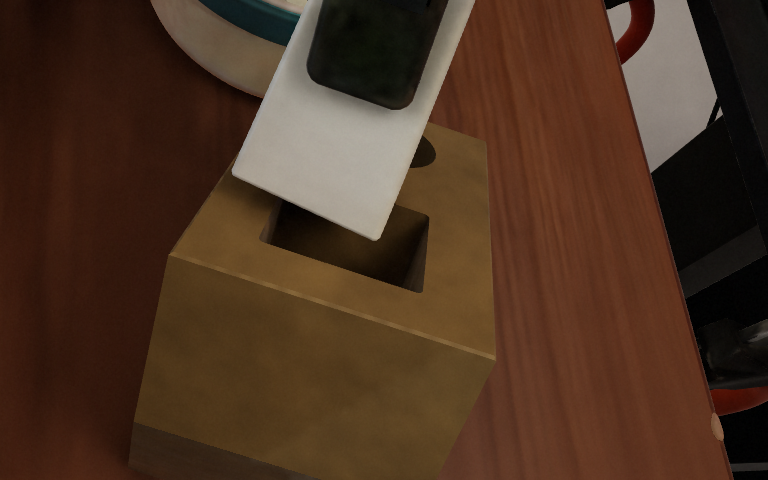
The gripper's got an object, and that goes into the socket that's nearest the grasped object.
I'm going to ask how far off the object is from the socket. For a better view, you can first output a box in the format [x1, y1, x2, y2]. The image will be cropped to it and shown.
[120, 0, 530, 410]
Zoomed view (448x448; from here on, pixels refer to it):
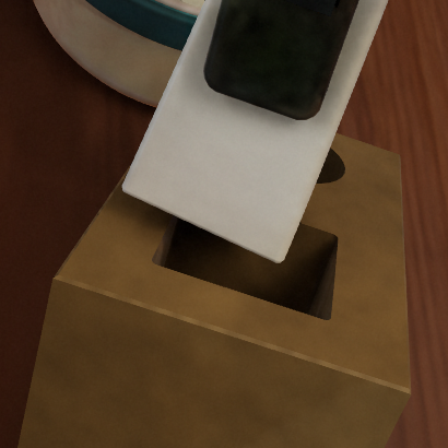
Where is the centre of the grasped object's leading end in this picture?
(221, 196)
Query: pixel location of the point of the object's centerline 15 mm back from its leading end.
(246, 136)
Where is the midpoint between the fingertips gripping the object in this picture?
(271, 73)
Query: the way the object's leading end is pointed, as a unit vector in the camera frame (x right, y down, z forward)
[-0.38, 0.79, 0.49]
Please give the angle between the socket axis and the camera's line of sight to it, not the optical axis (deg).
61 degrees
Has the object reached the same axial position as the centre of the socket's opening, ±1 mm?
No
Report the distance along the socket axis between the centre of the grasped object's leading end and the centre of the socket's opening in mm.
5.6 mm
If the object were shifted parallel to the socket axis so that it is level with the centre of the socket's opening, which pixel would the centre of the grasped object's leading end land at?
(215, 217)
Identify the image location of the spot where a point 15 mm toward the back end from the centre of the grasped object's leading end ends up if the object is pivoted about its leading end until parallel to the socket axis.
(241, 134)
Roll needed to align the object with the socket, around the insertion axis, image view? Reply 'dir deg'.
ccw 6
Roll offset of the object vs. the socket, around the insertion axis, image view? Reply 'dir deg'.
cw 6
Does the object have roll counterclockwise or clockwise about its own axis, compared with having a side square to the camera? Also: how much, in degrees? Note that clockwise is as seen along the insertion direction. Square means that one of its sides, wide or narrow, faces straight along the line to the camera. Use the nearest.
Clockwise, 5 degrees
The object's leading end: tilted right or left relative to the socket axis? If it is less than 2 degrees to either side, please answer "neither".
Left
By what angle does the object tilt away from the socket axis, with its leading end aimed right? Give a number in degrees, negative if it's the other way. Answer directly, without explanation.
-4
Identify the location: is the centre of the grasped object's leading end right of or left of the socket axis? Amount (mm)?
Left, 9.9 mm
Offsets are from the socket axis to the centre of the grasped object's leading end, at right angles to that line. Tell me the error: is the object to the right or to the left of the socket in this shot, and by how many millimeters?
To the left, 9.9 millimeters
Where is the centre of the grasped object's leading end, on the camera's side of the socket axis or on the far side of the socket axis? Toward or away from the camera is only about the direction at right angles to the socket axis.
Far side
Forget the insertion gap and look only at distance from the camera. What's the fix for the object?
Move it toward the camera.
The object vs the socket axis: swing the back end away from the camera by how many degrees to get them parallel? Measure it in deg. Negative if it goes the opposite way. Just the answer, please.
0
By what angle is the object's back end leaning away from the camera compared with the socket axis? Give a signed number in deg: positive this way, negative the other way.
0
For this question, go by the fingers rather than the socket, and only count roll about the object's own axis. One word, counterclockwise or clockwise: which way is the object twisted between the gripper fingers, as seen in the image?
clockwise
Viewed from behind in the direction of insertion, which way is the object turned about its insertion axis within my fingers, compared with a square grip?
Clockwise
